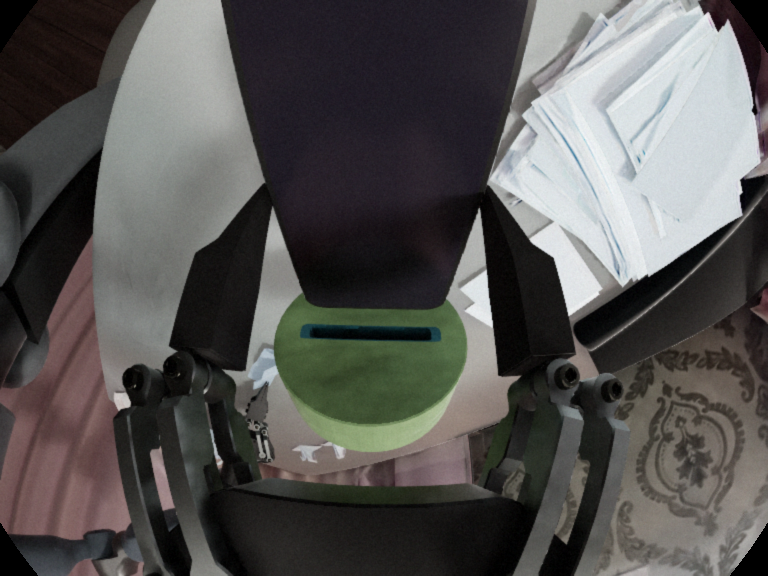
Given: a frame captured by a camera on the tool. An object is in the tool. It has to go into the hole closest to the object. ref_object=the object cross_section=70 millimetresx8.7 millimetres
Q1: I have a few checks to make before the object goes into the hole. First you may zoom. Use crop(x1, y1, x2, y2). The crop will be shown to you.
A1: crop(170, 10, 600, 440)
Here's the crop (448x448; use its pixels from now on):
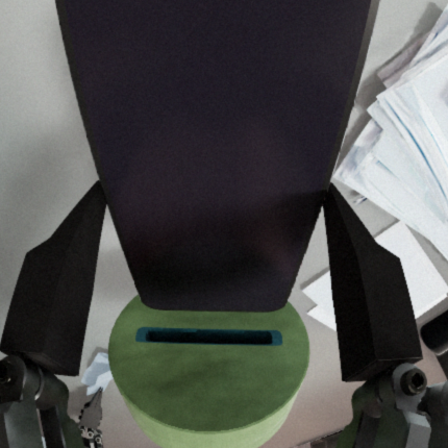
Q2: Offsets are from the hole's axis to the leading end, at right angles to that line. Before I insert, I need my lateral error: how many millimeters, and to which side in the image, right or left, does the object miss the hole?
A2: 2.9 mm, right
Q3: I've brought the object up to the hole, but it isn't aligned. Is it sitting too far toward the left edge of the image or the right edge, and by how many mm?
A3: The right edge, 2.9 mm
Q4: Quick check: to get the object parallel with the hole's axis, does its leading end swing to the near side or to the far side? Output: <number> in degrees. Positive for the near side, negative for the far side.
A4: +14
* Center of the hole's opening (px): (208, 336)
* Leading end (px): (213, 305)
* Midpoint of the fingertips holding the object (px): (214, 173)
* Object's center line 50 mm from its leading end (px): (213, 238)
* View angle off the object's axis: 29 deg
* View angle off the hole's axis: 38 deg
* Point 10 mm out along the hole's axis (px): (208, 325)
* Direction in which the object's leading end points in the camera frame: [-0.02, 0.53, 0.85]
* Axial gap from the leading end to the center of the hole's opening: 25.2 mm
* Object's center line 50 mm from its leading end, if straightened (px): (214, 217)
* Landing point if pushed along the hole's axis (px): (213, 336)
